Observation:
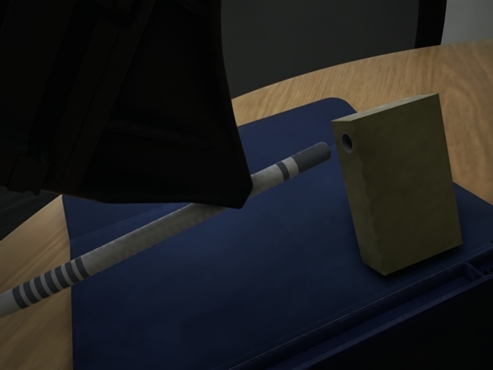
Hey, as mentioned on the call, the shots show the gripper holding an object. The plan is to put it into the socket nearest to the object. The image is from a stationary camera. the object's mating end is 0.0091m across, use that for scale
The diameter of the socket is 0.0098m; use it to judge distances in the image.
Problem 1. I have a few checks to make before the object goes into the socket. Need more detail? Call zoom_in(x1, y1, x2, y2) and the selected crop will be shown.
zoom_in(270, 80, 390, 200)
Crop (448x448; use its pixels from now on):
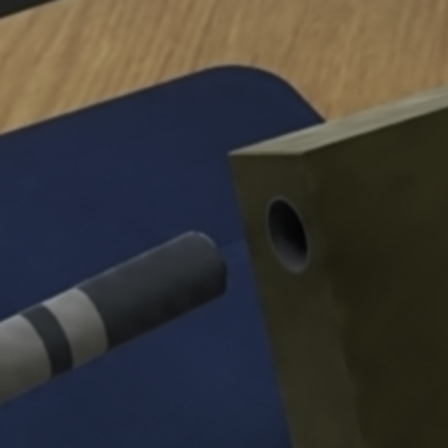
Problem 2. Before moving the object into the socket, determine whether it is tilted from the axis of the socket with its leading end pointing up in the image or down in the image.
up
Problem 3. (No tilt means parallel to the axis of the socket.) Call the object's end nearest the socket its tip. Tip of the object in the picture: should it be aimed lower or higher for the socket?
lower
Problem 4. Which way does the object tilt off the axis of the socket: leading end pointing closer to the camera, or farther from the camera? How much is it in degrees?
farther, 2.8°
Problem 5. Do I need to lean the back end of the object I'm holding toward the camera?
No.
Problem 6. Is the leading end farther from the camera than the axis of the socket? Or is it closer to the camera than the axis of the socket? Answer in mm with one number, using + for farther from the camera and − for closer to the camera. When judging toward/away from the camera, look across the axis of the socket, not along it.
-7
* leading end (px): (209,262)
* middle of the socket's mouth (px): (287,235)
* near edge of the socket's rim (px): (304,229)
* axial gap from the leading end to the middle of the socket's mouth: 15 mm
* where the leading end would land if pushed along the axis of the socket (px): (311,229)
